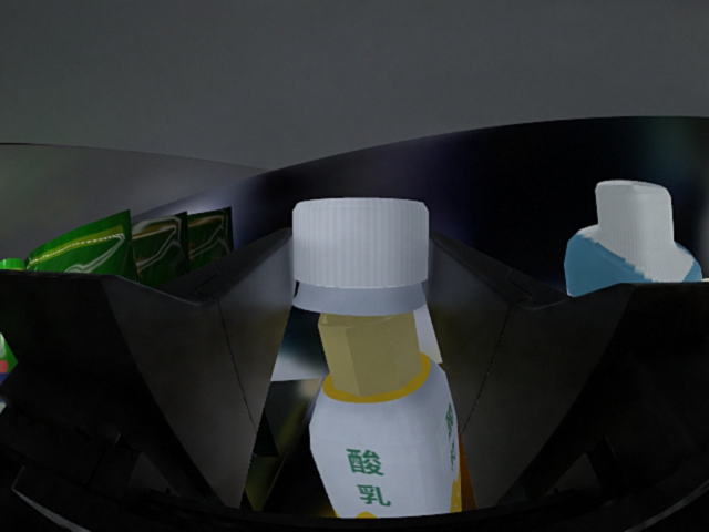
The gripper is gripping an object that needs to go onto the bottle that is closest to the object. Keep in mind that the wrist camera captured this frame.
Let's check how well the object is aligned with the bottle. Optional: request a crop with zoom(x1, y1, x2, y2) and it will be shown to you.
zoom(220, 180, 520, 480)
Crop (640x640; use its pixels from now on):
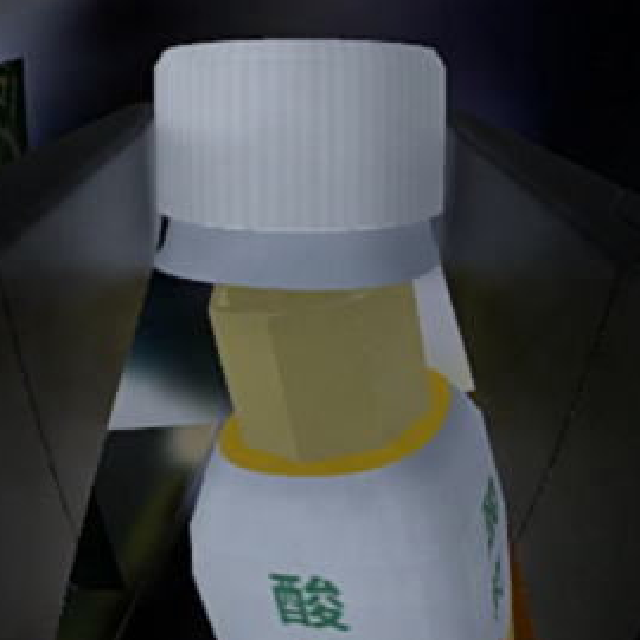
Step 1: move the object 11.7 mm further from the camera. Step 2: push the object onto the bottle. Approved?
Not yet. Tilt the object's top 11° to the left and 4° nearer to the camera, pivoting on its lower end. Then make that move, and guide it straight on.
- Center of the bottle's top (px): (307,276)
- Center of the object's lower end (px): (299,255)
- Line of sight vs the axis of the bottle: 73°
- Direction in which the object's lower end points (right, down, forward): [0.00, 0.99, 0.11]
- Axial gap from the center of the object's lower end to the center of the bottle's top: 6.7 mm
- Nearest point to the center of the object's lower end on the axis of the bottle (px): (299,233)
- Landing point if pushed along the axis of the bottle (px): (309,302)
